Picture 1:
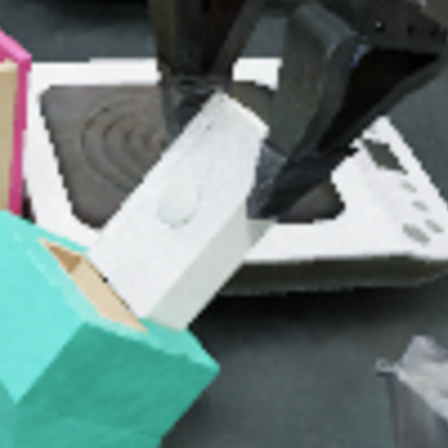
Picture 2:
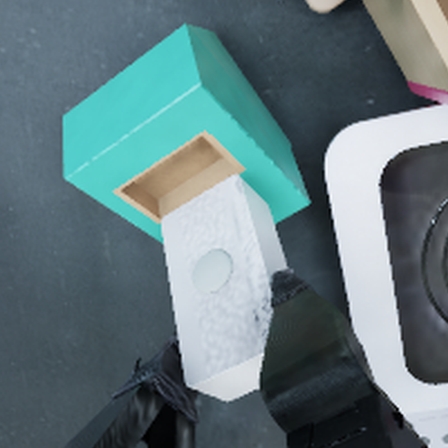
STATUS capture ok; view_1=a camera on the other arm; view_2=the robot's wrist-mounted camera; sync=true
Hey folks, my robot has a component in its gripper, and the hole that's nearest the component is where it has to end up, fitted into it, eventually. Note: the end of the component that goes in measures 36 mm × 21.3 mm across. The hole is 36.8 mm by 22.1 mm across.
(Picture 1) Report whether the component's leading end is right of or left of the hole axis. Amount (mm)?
Right, 11.6 mm

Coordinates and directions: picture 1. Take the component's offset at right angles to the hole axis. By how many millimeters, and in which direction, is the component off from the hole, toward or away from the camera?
16.3 mm away from the camera

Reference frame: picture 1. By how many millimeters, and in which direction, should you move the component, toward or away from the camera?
16.3 mm toward the camera
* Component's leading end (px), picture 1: (130, 294)
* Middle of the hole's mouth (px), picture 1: (92, 284)
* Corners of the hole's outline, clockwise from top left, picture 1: (42, 241), (84, 258), (143, 328), (101, 313)
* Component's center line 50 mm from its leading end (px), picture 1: (227, 179)
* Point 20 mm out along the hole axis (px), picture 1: (131, 237)
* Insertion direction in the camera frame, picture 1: [-0.61, 0.75, 0.25]
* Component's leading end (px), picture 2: (214, 209)
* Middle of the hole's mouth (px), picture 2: (180, 180)
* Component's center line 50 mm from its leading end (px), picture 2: (239, 320)
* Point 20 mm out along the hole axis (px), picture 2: (188, 222)
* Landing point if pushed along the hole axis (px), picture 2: (213, 206)
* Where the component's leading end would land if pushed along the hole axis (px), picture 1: (128, 297)

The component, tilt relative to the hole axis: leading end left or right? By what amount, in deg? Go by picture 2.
0 degrees
